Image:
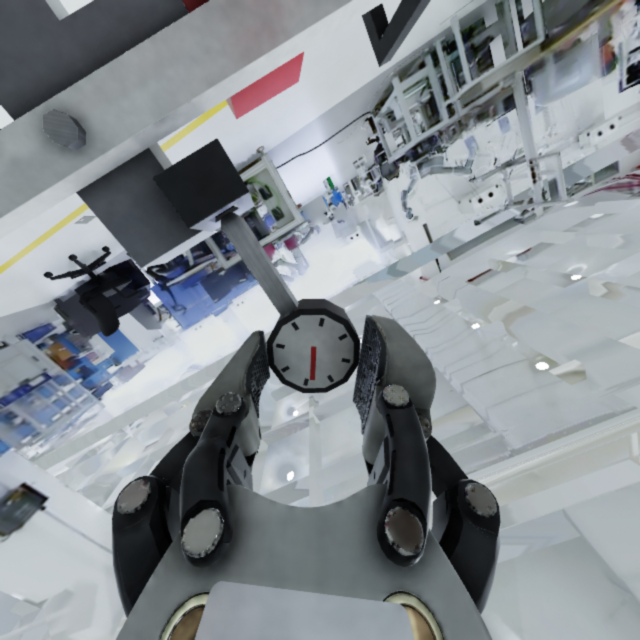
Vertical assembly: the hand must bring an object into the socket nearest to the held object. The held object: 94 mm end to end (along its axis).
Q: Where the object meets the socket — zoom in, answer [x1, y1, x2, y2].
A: [190, 160, 300, 270]
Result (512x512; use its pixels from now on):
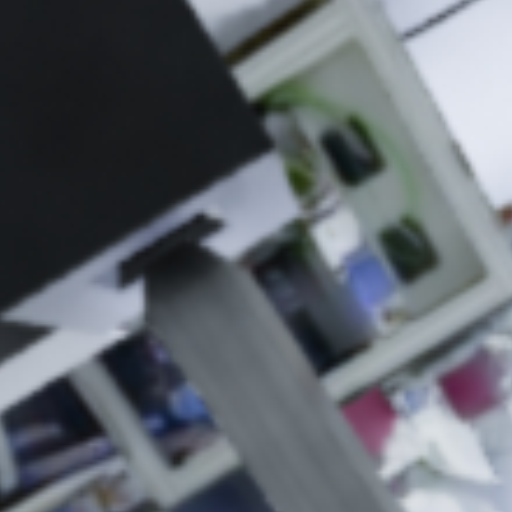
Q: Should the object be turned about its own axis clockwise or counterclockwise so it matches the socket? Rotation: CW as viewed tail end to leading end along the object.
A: Clockwise
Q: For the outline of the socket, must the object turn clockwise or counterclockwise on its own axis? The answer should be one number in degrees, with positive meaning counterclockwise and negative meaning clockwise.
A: -9
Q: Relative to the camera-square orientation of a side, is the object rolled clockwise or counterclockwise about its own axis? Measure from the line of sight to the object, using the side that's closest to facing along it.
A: Counterclockwise
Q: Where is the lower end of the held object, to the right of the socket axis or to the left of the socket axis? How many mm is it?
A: 0 mm
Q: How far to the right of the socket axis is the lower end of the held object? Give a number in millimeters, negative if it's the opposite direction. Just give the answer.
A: 0
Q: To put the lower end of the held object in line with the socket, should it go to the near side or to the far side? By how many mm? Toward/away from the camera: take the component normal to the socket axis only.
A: Hard to tell from this view: probably between 4 mm to the near side and 7 mm to the far side. I'd look again from closer, or from another side.
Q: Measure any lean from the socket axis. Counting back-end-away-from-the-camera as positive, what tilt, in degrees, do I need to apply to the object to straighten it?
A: 6 degrees
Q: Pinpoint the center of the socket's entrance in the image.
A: (163, 250)
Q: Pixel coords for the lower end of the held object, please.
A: (172, 255)
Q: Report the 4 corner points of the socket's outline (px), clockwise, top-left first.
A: (94, 278), (210, 208), (225, 225), (122, 289)
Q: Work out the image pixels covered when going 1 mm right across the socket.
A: 10.5
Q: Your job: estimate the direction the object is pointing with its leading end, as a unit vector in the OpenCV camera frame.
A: [-0.52, -0.81, -0.26]
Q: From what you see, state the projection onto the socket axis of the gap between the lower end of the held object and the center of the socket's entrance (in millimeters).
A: 1
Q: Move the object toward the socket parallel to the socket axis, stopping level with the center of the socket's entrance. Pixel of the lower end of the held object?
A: (164, 242)
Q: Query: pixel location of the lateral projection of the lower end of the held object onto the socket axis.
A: (172, 263)
